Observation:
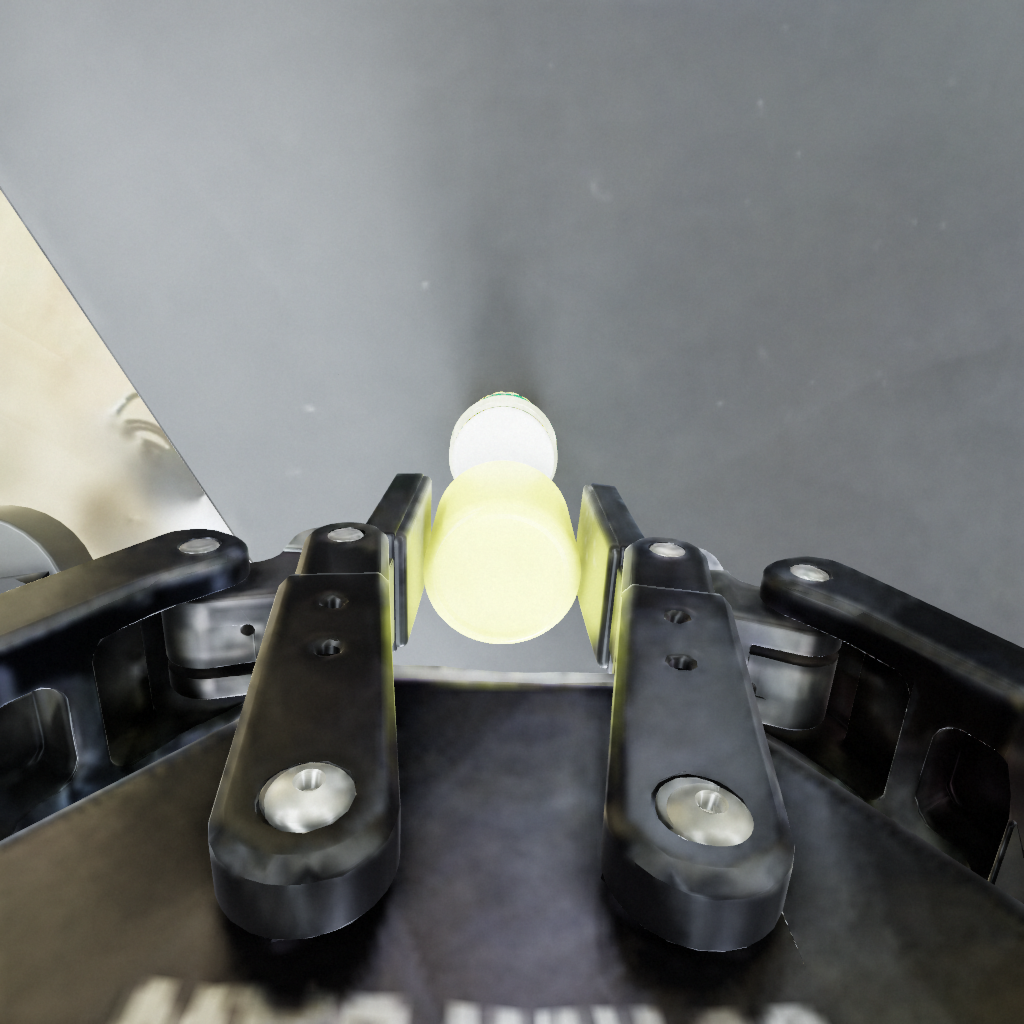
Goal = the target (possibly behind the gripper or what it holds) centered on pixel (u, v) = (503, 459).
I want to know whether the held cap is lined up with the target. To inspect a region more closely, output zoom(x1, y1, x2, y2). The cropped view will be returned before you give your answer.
zoom(290, 350, 700, 760)
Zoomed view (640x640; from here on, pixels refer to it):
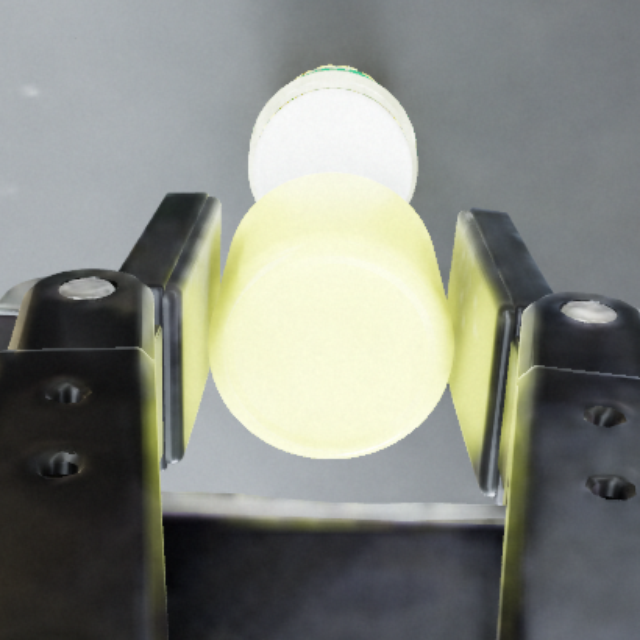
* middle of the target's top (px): [333, 170]
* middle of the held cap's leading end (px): [331, 272]
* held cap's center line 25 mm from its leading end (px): [331, 340]
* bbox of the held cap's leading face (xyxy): [227, 171, 436, 367]
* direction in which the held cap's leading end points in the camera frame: [-0.01, -0.33, 0.95]
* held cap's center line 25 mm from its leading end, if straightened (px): [330, 313]
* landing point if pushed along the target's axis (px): [332, 260]
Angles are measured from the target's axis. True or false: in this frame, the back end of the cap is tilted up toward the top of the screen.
False
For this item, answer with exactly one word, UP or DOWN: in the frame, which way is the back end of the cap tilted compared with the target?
DOWN
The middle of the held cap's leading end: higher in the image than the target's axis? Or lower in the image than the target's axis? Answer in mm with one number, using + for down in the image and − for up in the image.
14.1
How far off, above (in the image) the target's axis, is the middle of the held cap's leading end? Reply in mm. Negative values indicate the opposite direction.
-14.1
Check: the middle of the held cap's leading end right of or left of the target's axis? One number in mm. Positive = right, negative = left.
-0.2
